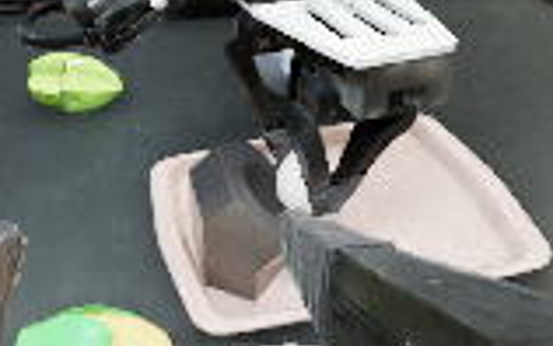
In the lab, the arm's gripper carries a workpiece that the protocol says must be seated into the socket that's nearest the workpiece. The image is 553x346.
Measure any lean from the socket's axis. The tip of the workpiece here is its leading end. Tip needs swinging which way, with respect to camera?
Away from the camera.

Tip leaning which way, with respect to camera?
Toward the camera.

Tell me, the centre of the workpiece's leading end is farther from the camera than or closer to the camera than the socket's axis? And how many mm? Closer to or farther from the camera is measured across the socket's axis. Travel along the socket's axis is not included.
Unclear from this view: somewhere between 10.0 mm closer and 10.0 mm farther. I'd look again from closer, or from another side.

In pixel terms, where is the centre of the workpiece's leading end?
[282, 202]

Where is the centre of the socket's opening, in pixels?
[268, 190]

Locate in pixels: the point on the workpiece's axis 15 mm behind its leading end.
[304, 186]

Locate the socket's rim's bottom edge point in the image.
[292, 219]

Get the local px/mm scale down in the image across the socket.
1.8

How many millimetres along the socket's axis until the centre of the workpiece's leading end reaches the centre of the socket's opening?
4.1 mm

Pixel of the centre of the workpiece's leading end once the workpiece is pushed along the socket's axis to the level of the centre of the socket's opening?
[277, 206]
